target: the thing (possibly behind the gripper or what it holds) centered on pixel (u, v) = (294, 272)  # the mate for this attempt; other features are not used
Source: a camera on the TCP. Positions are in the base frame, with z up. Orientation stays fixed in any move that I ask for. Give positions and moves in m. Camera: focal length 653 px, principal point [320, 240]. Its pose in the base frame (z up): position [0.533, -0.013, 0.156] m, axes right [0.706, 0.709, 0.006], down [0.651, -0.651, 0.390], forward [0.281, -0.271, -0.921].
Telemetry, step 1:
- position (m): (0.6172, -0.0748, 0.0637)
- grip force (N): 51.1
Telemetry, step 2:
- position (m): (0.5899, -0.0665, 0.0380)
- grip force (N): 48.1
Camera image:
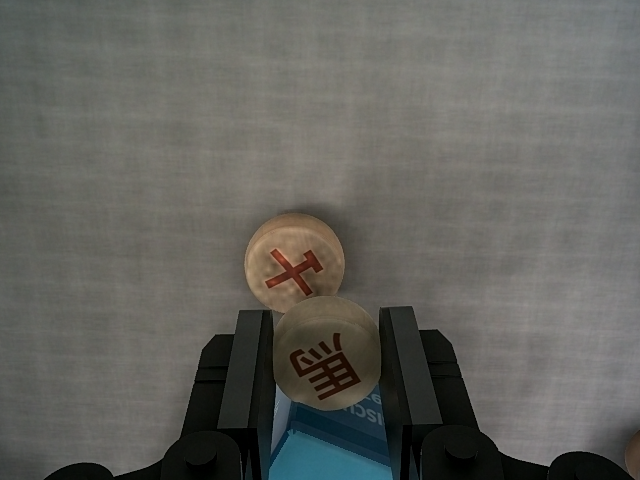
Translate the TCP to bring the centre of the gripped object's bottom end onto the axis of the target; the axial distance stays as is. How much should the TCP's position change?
(-0.0124, 0.0014, 0.0000)
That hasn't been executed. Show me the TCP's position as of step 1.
(0.6172, -0.0748, 0.0637)
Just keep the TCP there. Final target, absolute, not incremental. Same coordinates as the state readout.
(0.5899, -0.0665, 0.0380)
